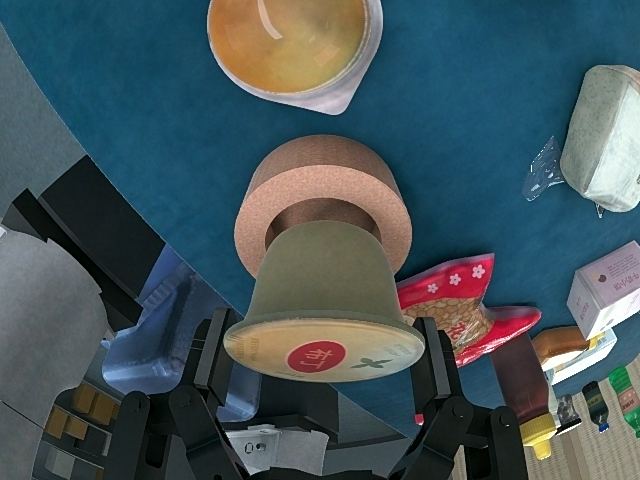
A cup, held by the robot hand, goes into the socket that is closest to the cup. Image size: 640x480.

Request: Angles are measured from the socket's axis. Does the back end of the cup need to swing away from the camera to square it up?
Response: No
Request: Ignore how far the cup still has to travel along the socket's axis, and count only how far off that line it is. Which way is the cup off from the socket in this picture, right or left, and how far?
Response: Right, 1 mm
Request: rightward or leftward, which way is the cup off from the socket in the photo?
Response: rightward
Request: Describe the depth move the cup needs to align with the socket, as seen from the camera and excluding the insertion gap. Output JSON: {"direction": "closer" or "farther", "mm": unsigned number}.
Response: {"direction": "farther", "mm": 11}
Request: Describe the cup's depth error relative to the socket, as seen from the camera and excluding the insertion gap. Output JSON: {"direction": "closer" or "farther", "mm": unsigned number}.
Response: {"direction": "closer", "mm": 11}
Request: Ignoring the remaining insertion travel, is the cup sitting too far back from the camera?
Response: No.
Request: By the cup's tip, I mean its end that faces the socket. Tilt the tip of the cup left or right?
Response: Left
